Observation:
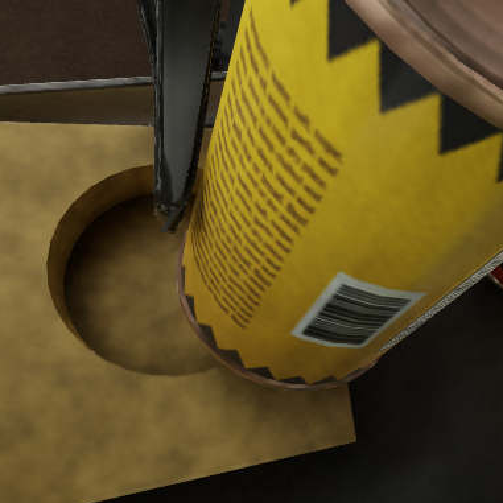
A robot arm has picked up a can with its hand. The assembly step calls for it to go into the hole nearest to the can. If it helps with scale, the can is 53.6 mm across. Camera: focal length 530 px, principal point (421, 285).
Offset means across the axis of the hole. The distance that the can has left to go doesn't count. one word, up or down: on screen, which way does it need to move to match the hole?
up
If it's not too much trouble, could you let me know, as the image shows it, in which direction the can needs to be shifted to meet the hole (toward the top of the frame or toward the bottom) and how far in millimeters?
Toward the top of the frame, 5 mm
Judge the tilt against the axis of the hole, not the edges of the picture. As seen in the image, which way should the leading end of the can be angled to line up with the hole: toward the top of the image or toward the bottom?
top
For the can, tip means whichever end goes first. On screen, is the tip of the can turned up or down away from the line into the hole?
down
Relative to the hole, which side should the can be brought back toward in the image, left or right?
Left
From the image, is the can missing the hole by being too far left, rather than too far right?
No
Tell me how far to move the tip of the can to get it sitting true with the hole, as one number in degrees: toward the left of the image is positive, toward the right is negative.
-5°
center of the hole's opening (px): (177, 265)
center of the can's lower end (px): (298, 281)
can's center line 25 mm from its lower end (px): (333, 229)
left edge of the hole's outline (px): (47, 252)
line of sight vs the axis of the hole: 14°
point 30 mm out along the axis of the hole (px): (176, 229)
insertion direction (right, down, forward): [-0.40, 0.21, 0.89]
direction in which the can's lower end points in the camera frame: [-0.47, 0.42, 0.78]
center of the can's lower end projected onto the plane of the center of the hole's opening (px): (285, 295)
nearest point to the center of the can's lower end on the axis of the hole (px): (177, 246)
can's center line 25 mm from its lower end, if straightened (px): (323, 253)
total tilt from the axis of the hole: 14°
